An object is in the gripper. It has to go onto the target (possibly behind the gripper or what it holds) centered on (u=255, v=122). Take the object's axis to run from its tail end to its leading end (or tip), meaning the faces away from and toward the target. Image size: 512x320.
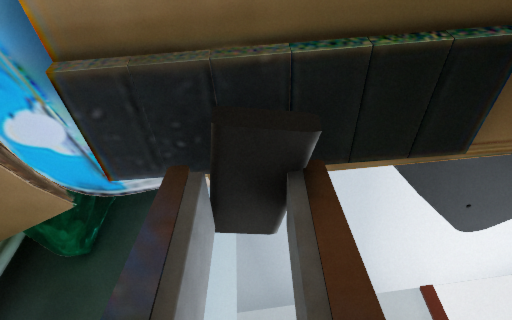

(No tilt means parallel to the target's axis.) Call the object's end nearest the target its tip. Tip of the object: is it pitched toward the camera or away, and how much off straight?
Toward, 8°
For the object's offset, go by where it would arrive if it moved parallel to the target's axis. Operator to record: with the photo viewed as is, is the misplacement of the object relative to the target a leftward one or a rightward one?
Leftward
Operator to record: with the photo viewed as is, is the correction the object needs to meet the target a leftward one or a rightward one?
Rightward
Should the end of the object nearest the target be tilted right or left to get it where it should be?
left
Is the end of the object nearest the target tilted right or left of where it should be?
right
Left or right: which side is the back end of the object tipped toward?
Left
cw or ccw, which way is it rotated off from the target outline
cw
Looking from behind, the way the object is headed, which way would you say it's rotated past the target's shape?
Clockwise.
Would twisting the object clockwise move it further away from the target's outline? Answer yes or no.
Yes
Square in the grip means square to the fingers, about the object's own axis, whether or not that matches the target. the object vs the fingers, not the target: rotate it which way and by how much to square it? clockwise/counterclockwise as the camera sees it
counterclockwise, 10°
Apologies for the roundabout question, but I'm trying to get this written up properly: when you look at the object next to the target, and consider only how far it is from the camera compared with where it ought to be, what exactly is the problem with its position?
It's too close to the camera
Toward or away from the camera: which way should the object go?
Away from the camera
